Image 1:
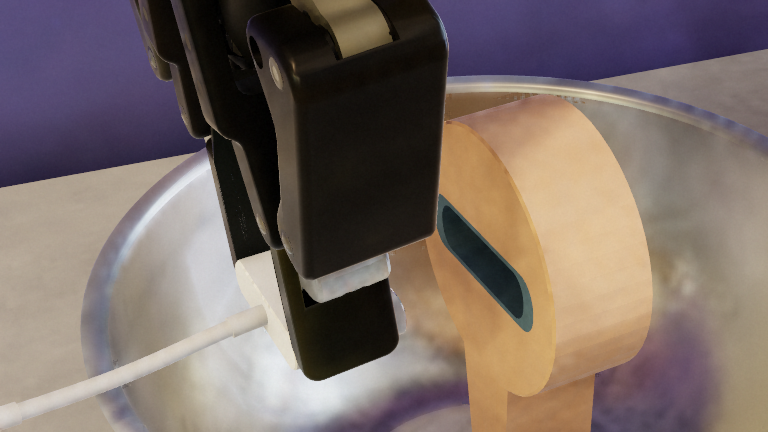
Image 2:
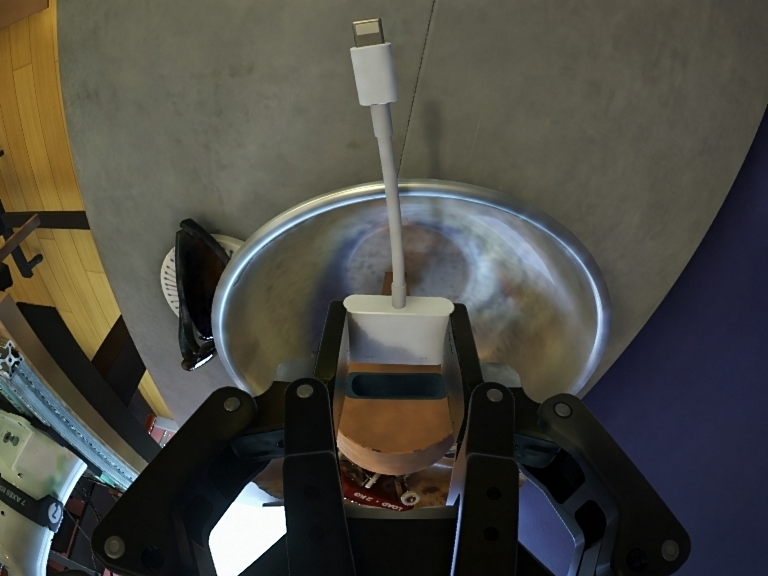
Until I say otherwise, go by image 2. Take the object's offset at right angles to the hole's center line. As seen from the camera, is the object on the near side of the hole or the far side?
near
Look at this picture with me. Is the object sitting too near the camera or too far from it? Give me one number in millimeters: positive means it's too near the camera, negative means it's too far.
+4.9 mm
